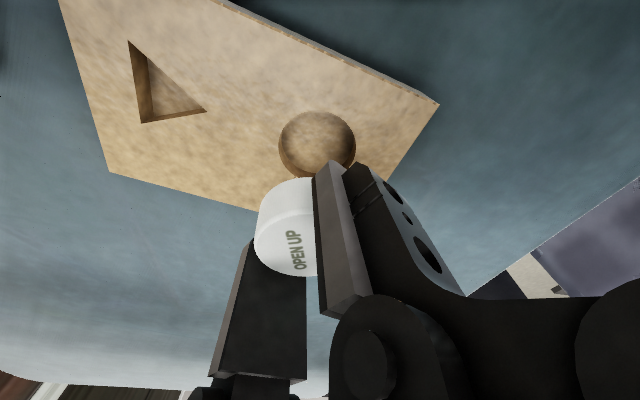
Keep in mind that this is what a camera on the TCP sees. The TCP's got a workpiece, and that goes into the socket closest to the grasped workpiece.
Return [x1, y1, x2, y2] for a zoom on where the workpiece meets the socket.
[190, 110, 410, 330]
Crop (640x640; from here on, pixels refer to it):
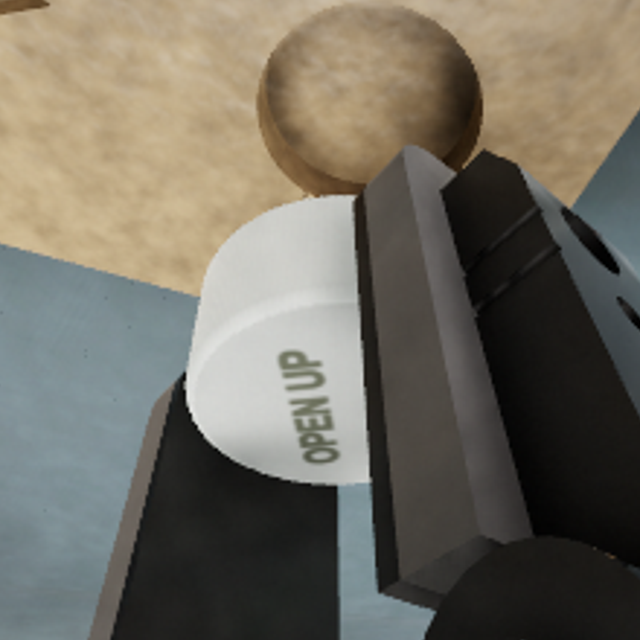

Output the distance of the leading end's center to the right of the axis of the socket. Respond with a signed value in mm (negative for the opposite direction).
-2.0

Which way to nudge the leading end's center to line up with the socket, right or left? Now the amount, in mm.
Right, 2.0 mm

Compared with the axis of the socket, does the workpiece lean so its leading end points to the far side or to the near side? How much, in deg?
Near side, 1°

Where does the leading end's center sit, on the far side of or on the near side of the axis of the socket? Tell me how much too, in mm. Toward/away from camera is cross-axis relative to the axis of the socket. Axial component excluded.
Far side, 7.6 mm
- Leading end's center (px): (341, 306)
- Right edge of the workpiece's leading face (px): (473, 307)
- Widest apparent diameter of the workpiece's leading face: 273 px
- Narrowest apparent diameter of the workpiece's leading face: 196 px
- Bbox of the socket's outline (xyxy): [256, 2, 482, 211]
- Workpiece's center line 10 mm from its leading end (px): (343, 375)
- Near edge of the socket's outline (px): (378, 2)
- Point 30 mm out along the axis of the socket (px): (363, 243)
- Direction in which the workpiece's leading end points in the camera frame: [-0.07, -0.65, 0.76]
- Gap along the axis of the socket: 32.3 mm
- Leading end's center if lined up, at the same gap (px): (362, 256)
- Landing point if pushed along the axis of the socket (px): (353, 162)
